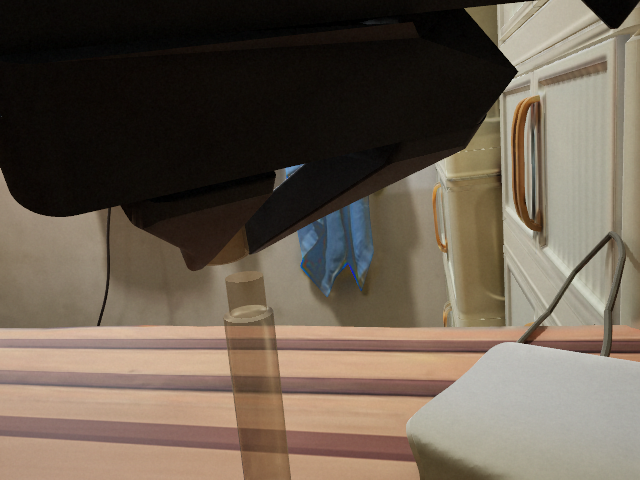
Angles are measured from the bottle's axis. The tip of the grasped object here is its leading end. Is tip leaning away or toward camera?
away

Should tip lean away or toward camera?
toward

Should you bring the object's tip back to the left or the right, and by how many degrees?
The left, 3.2°

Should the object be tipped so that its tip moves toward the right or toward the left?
Its tip should move toward the left.

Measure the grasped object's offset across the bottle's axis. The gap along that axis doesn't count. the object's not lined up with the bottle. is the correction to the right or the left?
to the right

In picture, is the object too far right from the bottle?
No

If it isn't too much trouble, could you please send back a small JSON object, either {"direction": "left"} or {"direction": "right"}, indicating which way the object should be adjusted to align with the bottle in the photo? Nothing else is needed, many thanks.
{"direction": "right"}
